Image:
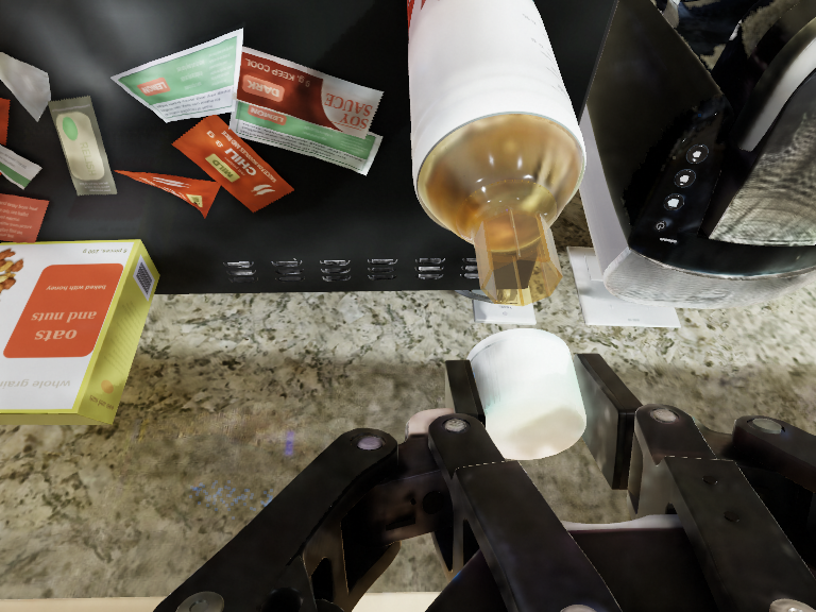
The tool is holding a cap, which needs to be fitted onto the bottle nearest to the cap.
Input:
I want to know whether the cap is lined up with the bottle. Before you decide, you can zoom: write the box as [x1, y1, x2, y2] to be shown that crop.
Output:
[360, 210, 660, 510]
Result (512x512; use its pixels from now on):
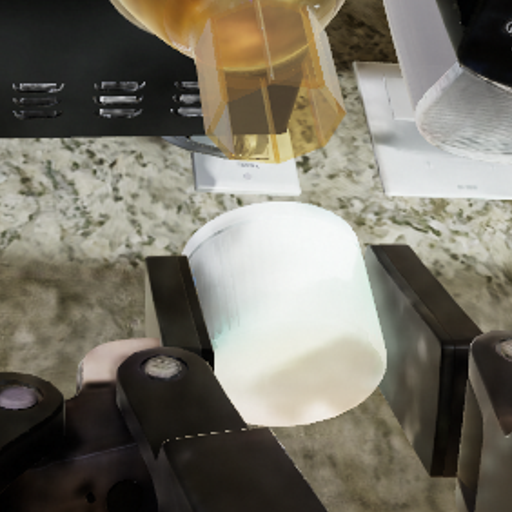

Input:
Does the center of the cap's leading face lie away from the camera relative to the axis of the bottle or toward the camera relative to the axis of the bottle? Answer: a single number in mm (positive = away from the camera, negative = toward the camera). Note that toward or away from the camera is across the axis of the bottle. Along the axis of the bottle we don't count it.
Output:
1.9

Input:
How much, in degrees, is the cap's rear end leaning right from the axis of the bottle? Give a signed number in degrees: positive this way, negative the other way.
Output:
-1.0

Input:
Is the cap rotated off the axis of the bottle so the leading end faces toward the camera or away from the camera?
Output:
Away

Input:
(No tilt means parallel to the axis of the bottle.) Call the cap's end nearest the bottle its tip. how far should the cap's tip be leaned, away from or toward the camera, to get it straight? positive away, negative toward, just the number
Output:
-10.7°
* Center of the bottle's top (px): (274, 124)
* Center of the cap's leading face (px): (268, 261)
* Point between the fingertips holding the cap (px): (270, 301)
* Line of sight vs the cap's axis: 49.7 degrees
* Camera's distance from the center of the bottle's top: 18.9 cm
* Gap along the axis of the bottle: 28.4 mm
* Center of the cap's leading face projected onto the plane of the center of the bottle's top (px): (246, 135)
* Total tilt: 10.8 degrees
